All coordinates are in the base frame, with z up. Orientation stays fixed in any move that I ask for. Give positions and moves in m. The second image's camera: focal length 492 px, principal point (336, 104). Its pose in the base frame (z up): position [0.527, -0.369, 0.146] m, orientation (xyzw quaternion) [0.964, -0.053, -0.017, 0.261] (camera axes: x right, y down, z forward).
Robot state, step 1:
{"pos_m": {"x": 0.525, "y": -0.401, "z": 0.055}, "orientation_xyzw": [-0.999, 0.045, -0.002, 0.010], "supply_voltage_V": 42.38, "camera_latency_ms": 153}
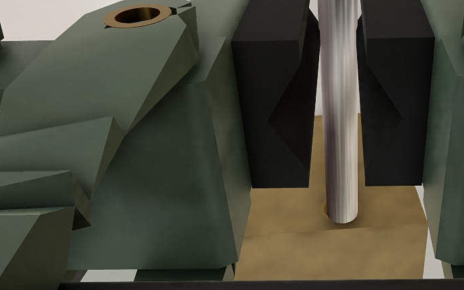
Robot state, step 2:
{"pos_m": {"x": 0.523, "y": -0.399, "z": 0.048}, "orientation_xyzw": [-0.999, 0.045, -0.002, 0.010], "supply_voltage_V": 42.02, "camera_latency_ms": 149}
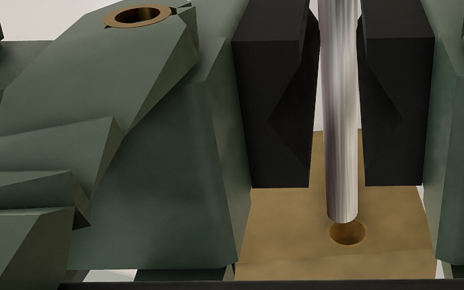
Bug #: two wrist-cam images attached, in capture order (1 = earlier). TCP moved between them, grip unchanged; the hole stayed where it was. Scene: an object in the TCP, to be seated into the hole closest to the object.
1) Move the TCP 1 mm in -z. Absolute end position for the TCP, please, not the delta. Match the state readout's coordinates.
{"x": 0.523, "y": -0.399, "z": 0.047}

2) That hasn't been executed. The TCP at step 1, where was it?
{"x": 0.525, "y": -0.401, "z": 0.055}

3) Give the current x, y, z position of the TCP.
{"x": 0.523, "y": -0.399, "z": 0.048}
